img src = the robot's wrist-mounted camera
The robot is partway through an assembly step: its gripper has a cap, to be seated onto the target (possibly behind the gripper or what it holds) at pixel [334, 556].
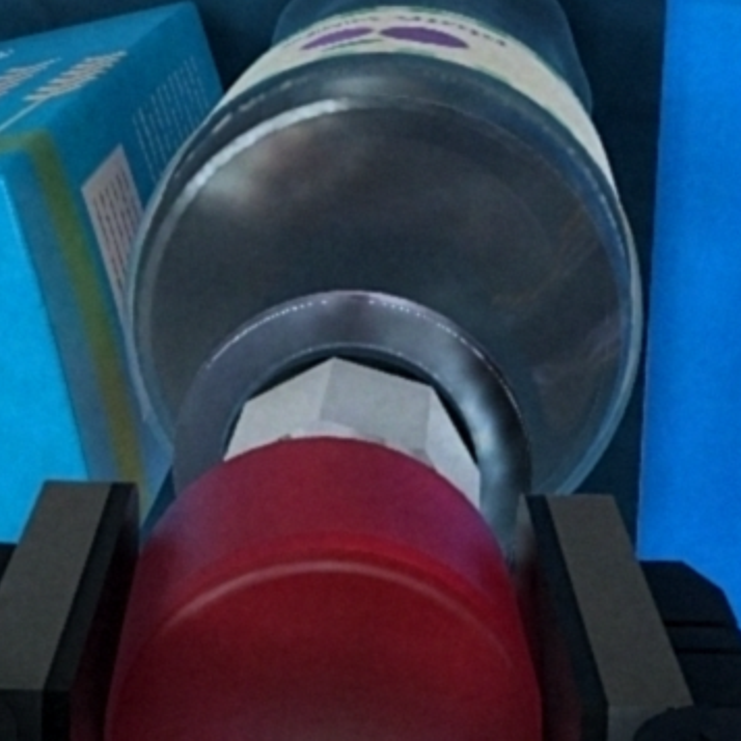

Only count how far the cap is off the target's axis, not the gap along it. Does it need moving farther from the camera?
Yes.
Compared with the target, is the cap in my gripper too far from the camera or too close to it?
It's too close to the camera.
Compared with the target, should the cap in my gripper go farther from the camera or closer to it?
It should go farther from the camera.
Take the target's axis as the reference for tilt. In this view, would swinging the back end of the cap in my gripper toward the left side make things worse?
No
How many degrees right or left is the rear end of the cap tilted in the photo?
5° right.
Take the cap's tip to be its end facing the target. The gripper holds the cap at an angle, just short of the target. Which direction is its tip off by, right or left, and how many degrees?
Left, 5 degrees
